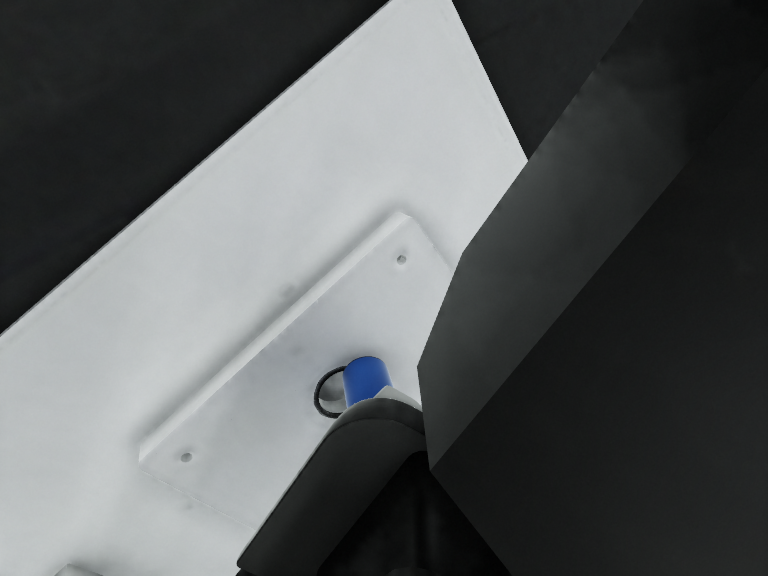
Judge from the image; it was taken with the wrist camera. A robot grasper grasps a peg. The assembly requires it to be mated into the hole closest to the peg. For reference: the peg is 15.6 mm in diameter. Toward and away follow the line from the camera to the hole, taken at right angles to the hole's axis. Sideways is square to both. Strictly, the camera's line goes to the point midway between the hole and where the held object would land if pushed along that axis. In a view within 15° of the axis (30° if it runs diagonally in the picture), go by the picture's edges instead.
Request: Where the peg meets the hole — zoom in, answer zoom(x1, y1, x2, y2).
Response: zoom(290, 280, 460, 450)
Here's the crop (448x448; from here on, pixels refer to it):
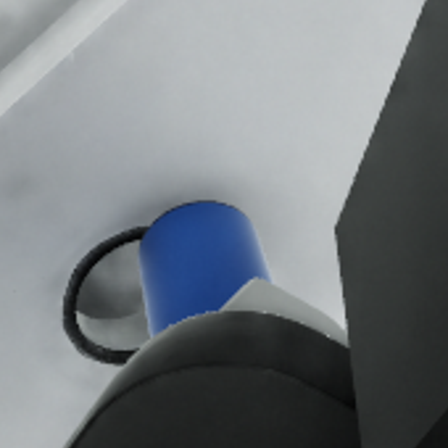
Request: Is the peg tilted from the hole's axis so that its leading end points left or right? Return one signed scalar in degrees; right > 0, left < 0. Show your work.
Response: Leading end at [198, 249]
10 mm back along its center line: [210, 300]
If it were straight, that would be at [228, 291]
The difference has a component of 19.5 px left
At about 8.44 px/mm, that's 19.5 / 8.44 = 2.3 mm
Its back end leans asin(2.3 / 10) = 13° that way, so its leading end points right
=> 13
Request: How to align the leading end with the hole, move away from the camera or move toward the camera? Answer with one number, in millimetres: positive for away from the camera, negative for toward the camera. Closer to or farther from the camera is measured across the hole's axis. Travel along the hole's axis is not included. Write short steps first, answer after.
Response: Leading end at [198, 249], hole at [139, 296]
Gap along the axis ≈ 2.4 mm
Pushed straight in, it lands at [191, 239]
Its miss has a component of 18.1 px toward the camera
Scale that way ≈ 6.18 px/mm
Offset = 18.1 / 6.18 = 2.9 mm
=> 2.9
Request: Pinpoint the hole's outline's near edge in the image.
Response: [109, 252]
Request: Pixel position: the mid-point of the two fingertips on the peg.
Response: [237, 358]
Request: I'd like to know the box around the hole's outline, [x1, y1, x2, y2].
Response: [75, 239, 200, 353]
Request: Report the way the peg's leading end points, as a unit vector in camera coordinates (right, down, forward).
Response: [-0.19, -0.44, 0.88]
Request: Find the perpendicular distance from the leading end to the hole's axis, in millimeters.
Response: 9.9
